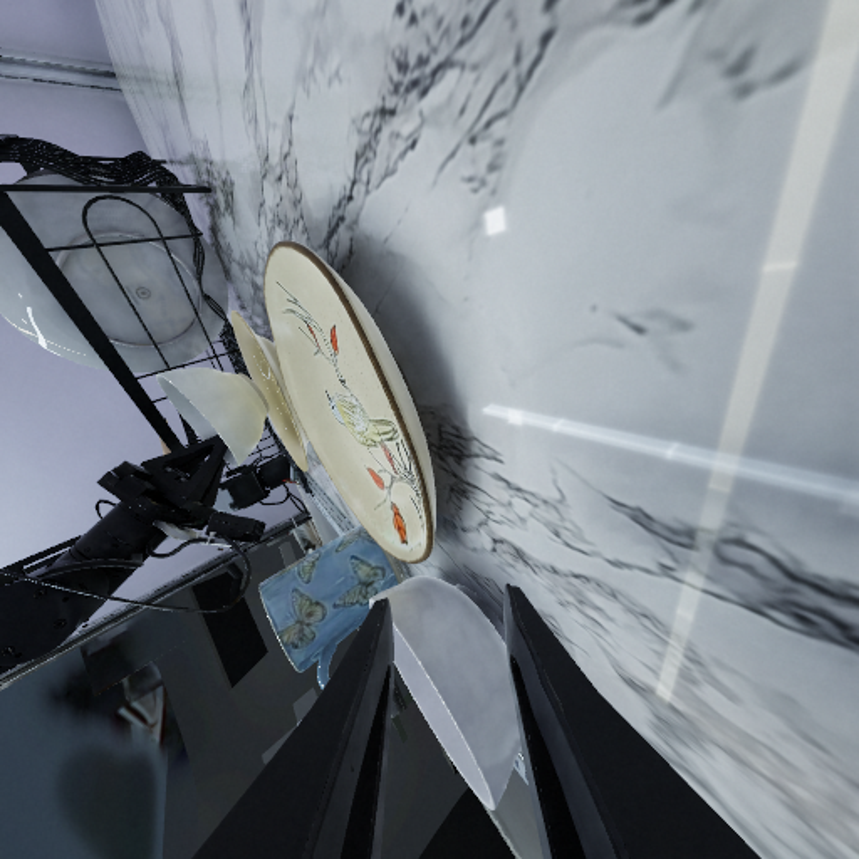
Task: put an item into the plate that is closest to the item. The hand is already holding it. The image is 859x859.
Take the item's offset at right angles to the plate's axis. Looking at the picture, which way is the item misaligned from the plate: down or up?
Up

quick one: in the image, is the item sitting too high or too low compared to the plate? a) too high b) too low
a

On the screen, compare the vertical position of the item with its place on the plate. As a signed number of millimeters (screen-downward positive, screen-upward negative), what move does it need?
+10.1 mm

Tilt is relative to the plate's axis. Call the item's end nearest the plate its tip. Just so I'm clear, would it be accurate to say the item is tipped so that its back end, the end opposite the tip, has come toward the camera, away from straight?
Yes

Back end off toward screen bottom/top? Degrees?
Toward screen bottom, 12°

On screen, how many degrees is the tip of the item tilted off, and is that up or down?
12°, up
